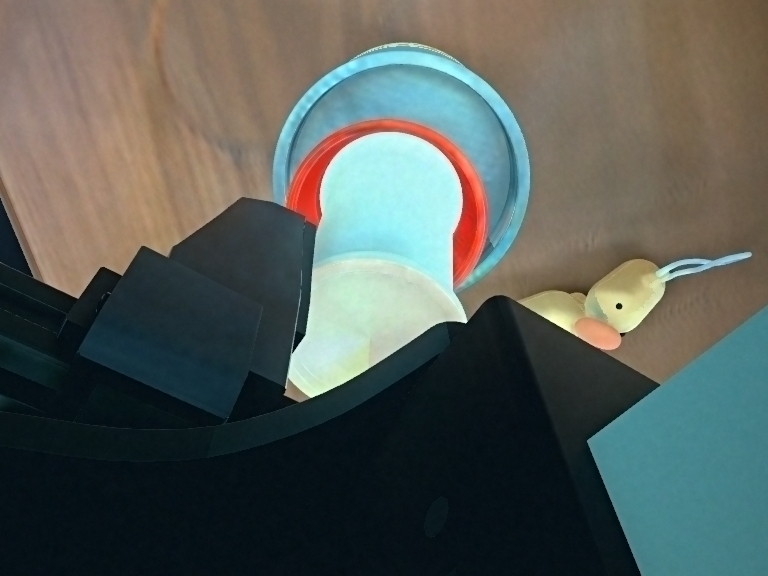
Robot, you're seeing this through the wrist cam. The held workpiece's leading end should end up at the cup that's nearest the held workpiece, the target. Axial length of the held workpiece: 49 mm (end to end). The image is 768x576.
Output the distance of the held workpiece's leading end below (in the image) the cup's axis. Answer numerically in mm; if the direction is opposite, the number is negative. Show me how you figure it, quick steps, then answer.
Leading end at [391, 198], cup at [386, 224]
Gap along the axis ≈ 14.7 mm
Pushed straight in, it lands at [392, 182]
Its miss has a component of 41.5 px up in the image
Scale that way ≈ 4.24 px/mm
Offset = 41.5 / 4.24 = 9.8 mm
=> -9.8
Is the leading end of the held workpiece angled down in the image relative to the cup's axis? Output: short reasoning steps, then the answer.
Leading end at [391, 198]
30 mm back along its center line: [379, 275]
If it were straight, that would be at [386, 243]
The difference has a component of 33.3 px down in the image
At about 5.62 px/mm, that's 33.3 / 5.62 = 5.9 mm
Its rear end leans asin(5.9 / 30) = 11° that way, so its leading end points up in the image
=> no
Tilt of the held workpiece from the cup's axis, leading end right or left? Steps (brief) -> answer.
Leading end at [391, 198]
30 mm back along its center line: [379, 275]
If it were straight, that would be at [386, 243]
The difference has a component of 7.2 px left
At about 5.95 px/mm, that's 7.2 / 5.95 = 1.2 mm
Its rear end leans asin(1.2 / 30) = 2° that way, so its leading end points right
=> right
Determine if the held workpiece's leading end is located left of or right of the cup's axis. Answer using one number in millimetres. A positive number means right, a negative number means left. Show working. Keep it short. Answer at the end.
Leading end at [391, 198], cup at [386, 224]
Gap along the axis ≈ 14.7 mm
Pushed straight in, it lands at [392, 182]
Its miss has a component of 6.6 px right
Scale that way ≈ 4.35 px/mm
Offset = 6.6 / 4.35 = 1.5 mm
=> 1.5
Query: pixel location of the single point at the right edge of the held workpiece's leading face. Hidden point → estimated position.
[462, 200]
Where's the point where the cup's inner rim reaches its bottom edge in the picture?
[386, 309]
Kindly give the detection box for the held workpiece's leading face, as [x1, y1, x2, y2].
[321, 130, 462, 259]
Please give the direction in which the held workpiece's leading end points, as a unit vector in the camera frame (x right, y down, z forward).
[0.07, -0.55, 0.83]
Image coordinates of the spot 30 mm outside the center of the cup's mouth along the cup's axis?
[381, 268]
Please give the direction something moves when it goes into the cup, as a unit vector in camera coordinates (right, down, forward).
[0.04, -0.37, 0.93]
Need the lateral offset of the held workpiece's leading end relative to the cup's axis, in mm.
9.9 mm
